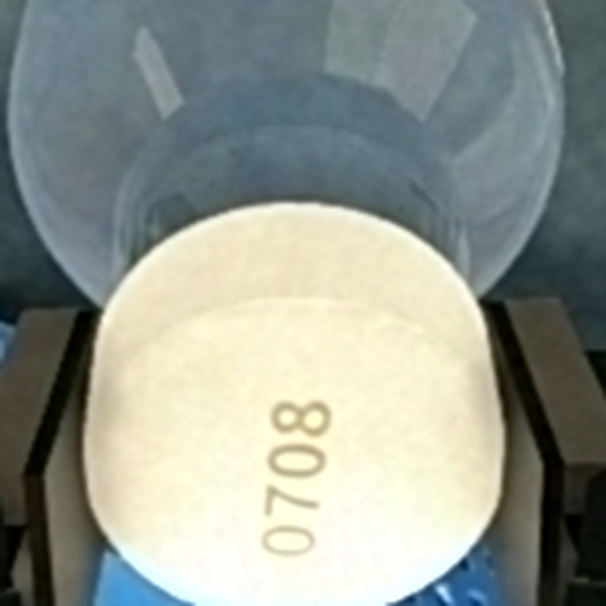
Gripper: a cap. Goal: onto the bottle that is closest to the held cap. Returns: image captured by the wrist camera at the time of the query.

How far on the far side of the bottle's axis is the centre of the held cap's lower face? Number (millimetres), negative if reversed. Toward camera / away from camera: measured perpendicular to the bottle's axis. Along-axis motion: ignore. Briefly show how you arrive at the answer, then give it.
Leading end at (291, 360), bottle at (292, 329)
Gap along the axis ≈ 1.6 mm
Pushed straight on, it lands at (291, 350)
Its miss has a component of 20.6 px away from the camera
Scale that way ≈ 8.56 px/mm
Offset = 20.6 / 8.56 = 2.4 mm
Answer: 2.4
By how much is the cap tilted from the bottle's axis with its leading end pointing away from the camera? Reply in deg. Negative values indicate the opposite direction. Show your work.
Leading end at (291, 360)
10 mm back along its center line: (293, 431)
If it were straight, that would be at (294, 432)
The difference has a component of 0.6 px toward the camera
At about 8.65 px/mm, that's 0.6 / 8.65 = 0.1 mm
Its tail end leans asin(0.1 / 10) = 1° that way, so its leading end points away from the camera
Answer: 1
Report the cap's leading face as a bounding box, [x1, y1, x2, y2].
[96, 196, 486, 503]
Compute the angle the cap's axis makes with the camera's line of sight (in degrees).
38°
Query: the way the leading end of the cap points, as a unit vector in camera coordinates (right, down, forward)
[-0.01, -0.62, 0.78]
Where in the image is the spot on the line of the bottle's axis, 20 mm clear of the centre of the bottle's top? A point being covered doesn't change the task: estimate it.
(297, 477)
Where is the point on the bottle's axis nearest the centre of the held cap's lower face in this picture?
(293, 340)
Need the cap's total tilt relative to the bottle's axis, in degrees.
0°
